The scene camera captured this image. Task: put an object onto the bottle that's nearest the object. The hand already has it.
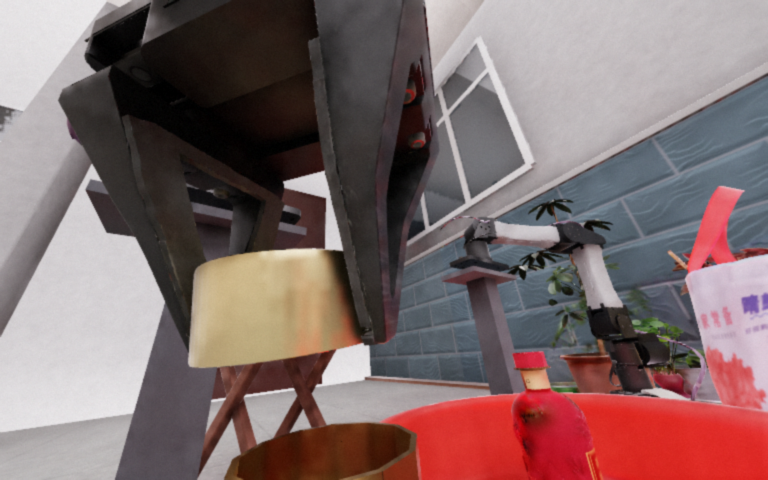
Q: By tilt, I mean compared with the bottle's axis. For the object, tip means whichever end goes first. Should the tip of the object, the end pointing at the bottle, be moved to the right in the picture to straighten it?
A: No
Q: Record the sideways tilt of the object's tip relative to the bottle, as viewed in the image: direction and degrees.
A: Right, 4°
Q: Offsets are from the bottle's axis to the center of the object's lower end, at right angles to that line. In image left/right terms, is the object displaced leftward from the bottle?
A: Yes
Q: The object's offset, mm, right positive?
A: -9 mm
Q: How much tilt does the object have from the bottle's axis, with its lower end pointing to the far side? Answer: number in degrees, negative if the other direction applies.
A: 7
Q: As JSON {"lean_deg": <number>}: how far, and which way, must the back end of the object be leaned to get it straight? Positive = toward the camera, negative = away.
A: {"lean_deg": -7}
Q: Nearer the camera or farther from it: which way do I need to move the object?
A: Nearer the camera.
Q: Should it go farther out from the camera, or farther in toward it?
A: Farther in toward the camera, 5 mm.
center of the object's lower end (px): (295,347)
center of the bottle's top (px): (329,445)
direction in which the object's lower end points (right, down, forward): [0.12, 0.95, -0.28]
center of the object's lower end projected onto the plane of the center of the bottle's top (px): (289,445)
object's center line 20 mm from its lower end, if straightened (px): (299,278)
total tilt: 8°
